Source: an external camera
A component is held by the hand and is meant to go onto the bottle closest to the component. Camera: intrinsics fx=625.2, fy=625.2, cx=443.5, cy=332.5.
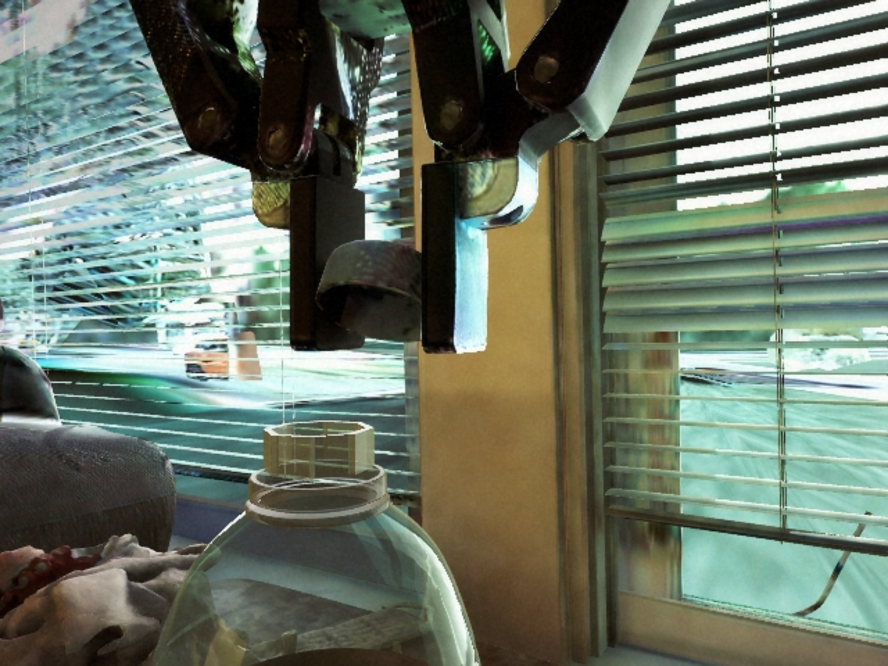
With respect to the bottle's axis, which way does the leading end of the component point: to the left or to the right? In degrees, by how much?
Left, 14 deg
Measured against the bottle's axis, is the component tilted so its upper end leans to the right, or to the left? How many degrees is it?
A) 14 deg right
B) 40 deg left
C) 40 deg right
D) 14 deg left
A
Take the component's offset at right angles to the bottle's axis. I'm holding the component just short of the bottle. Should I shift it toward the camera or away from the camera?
I should shift it toward the camera.
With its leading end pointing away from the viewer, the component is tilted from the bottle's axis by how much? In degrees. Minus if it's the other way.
-24
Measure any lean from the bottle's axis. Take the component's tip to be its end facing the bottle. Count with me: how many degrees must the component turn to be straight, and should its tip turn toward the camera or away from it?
24 degrees, away from the camera.
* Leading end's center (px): (378, 314)
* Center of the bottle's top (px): (318, 428)
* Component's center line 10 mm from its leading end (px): (388, 274)
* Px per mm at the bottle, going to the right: 5.2
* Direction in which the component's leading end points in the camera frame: [-0.17, 0.89, -0.42]
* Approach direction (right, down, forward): [0.00, 1.00, 0.00]
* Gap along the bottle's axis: 22.5 mm
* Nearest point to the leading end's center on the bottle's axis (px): (318, 314)
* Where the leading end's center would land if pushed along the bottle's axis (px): (378, 422)
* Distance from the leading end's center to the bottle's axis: 13.4 mm
